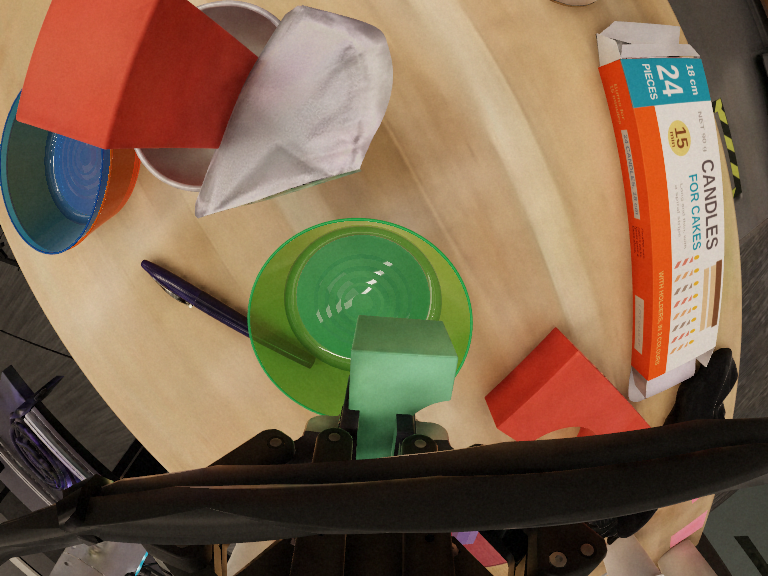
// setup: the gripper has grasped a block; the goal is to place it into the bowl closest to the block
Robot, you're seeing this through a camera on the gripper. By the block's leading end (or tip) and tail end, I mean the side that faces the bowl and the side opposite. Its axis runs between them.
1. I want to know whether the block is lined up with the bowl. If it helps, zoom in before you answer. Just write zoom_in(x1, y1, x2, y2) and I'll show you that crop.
zoom_in(140, 136, 580, 576)
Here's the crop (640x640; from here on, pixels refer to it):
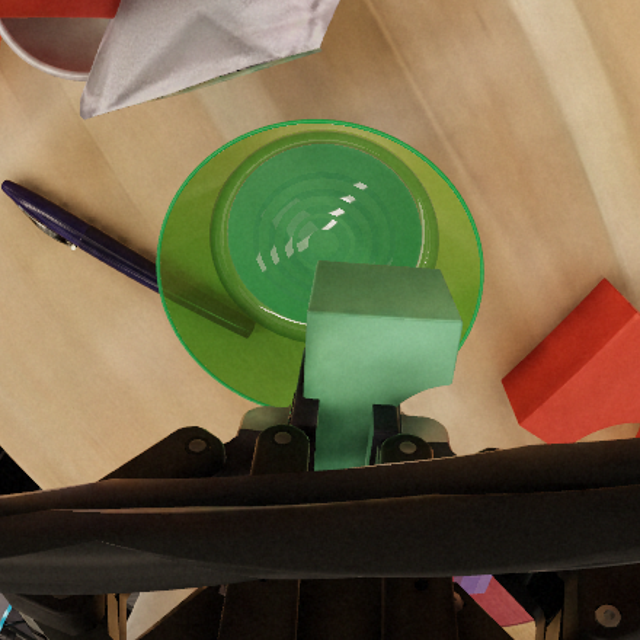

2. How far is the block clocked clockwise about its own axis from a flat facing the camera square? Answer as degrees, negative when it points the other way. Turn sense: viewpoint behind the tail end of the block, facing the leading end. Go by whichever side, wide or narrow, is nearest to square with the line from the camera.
7

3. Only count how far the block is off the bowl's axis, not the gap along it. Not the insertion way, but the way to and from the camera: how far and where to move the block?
16.7 mm closer to the camera

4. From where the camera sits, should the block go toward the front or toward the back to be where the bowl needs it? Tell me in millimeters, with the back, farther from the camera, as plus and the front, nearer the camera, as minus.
-16.7 mm

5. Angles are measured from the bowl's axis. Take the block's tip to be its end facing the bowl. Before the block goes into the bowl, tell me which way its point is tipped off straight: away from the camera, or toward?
Away

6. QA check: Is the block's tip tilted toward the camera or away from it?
The tip is tilted 4° away from the camera.

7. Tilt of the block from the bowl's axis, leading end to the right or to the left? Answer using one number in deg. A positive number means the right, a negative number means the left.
1

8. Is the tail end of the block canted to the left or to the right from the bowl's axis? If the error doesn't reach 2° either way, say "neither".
neither
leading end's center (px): (368, 369)
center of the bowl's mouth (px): (317, 288)
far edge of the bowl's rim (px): (316, 415)
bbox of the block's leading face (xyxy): [307, 259, 441, 457]
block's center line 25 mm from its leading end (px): (370, 414)
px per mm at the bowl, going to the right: 2.8
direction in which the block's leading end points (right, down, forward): [0.00, -0.27, 0.96]
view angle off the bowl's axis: 27°
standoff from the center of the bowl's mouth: 25.0 mm
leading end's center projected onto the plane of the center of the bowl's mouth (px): (367, 330)
